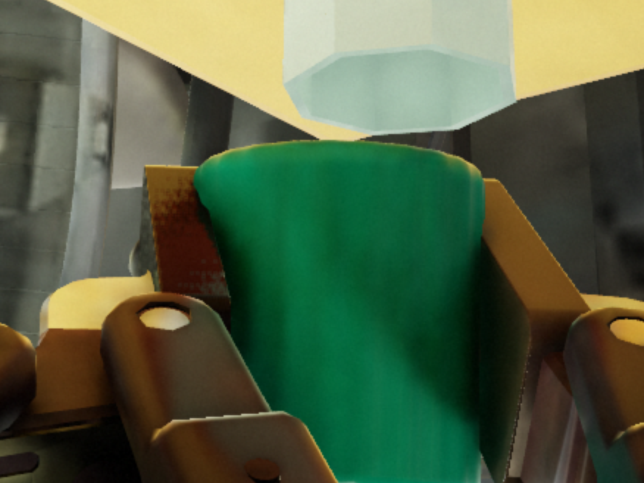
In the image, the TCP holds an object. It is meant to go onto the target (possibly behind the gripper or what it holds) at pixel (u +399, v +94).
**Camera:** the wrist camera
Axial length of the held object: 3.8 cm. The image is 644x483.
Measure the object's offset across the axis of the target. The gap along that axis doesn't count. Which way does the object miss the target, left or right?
left

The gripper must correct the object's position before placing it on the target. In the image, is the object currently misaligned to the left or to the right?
To the left

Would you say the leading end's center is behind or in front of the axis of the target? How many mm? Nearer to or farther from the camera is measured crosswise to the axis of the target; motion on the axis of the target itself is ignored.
in front, 2.4 mm

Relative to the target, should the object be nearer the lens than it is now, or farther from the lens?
Farther

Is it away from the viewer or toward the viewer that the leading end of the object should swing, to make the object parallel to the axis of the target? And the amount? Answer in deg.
away, 7°

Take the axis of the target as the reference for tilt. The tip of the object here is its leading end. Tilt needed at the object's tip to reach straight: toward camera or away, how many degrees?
Away, 7°

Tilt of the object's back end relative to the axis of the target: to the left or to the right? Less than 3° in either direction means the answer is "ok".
ok

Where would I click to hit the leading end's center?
(336, 169)

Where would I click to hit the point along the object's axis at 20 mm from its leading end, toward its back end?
(333, 334)

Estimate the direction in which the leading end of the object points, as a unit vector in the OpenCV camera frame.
[0.06, -0.98, 0.21]

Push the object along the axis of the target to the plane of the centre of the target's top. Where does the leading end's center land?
(336, 88)
